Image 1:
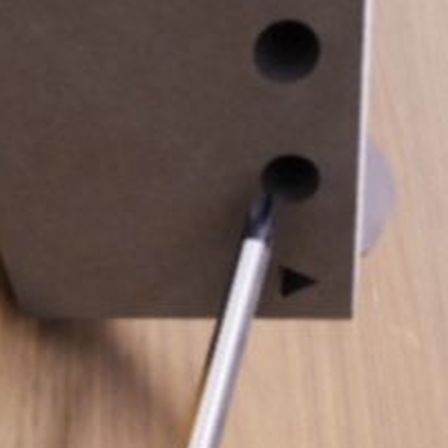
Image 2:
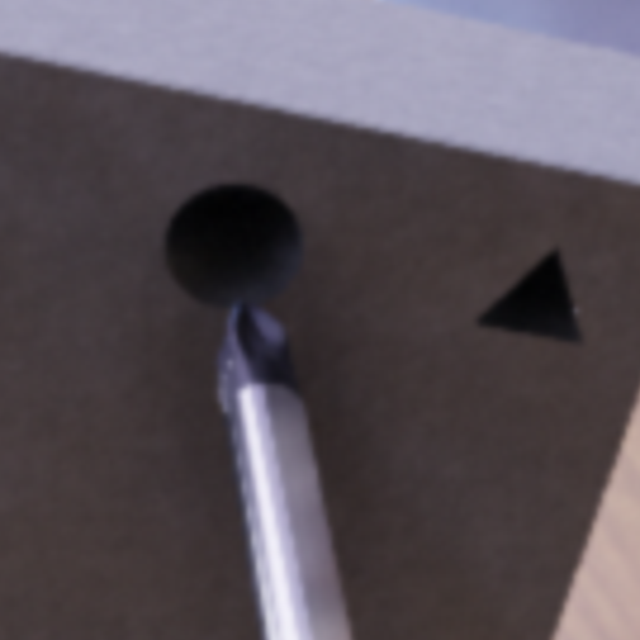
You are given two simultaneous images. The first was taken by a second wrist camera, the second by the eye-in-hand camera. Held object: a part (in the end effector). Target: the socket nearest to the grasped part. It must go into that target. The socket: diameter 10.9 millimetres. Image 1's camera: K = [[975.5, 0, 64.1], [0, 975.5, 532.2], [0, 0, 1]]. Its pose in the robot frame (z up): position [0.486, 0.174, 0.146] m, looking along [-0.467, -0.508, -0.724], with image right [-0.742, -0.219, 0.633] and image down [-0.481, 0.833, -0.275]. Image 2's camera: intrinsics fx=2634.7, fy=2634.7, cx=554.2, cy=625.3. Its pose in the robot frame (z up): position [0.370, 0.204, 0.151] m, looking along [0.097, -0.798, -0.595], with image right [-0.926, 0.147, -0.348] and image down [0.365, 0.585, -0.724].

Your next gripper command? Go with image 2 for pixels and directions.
Tilt the part's tail end 2° to the left and 6° toward the viewer, pivoting on its leading end. Shift the part 4.1 mm toward the viewer. Then guide it straight in.
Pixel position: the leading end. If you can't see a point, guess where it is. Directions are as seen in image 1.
(267,196)
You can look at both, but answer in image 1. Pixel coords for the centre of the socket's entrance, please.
(289,179)
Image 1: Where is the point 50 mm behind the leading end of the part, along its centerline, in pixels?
(209,411)
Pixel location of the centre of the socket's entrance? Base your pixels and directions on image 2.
(234,247)
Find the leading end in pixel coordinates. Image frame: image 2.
(244,309)
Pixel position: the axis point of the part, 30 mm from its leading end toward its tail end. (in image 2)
(288,552)
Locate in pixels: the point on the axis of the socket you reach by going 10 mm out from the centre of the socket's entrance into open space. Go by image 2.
(240,309)
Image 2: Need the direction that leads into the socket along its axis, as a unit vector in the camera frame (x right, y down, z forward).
[-0.15, -0.58, 0.80]
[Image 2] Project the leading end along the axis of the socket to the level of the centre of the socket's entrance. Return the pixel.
(242,293)
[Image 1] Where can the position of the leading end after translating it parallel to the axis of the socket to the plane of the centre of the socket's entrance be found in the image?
(269,187)
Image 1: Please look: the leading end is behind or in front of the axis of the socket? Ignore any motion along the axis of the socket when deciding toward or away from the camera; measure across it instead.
Behind
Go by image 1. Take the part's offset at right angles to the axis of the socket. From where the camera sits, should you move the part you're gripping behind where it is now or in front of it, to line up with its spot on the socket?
In front
